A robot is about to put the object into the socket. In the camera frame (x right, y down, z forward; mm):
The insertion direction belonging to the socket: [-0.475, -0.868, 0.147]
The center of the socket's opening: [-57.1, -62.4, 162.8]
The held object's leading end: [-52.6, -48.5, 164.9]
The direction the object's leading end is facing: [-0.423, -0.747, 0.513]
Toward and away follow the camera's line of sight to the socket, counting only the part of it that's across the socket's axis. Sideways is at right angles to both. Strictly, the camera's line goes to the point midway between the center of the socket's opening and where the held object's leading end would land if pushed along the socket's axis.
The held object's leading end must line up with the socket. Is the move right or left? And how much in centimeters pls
right, 0.22 cm
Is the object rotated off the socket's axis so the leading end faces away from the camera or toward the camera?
away
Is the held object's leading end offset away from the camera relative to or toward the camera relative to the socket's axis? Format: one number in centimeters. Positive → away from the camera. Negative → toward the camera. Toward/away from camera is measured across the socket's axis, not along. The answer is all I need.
0.45
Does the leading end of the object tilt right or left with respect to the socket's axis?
right
